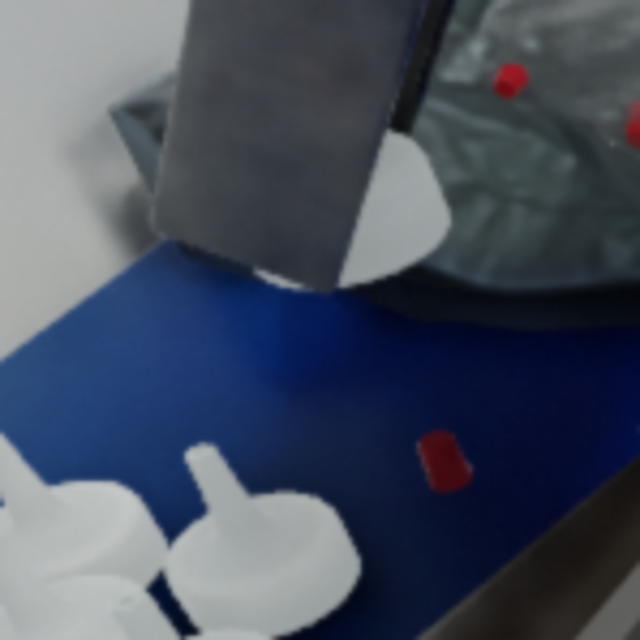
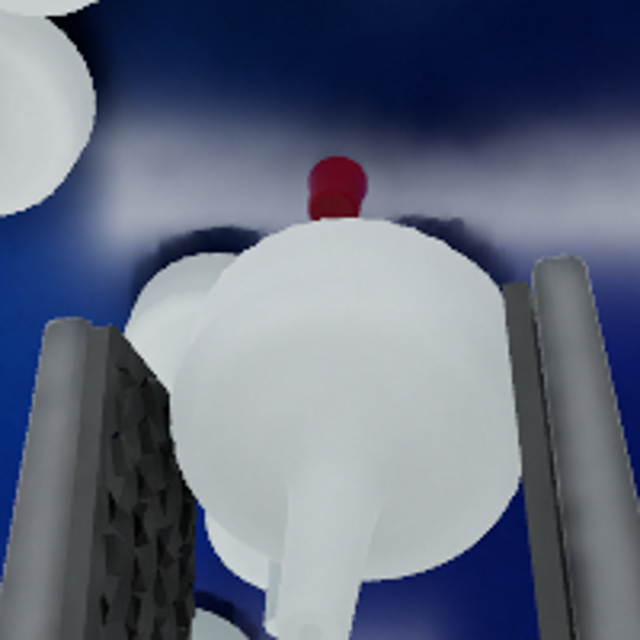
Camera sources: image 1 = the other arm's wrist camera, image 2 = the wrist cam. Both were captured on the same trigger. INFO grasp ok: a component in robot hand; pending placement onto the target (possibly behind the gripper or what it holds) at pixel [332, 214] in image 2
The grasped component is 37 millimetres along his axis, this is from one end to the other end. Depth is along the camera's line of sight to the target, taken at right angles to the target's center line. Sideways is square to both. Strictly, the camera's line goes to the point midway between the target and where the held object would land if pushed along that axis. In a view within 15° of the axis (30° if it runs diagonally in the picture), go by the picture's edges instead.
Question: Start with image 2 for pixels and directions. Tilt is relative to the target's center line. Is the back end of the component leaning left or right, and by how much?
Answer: Left, 2°
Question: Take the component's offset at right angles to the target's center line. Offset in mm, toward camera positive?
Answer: 4 mm
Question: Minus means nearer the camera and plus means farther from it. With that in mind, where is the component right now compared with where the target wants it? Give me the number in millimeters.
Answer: -4 mm
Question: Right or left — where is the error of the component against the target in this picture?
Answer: Right
